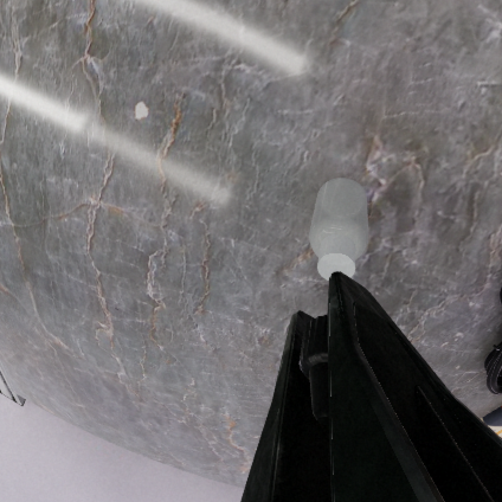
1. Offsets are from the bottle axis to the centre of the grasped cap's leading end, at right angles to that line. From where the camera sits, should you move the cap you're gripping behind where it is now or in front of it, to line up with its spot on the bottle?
In front
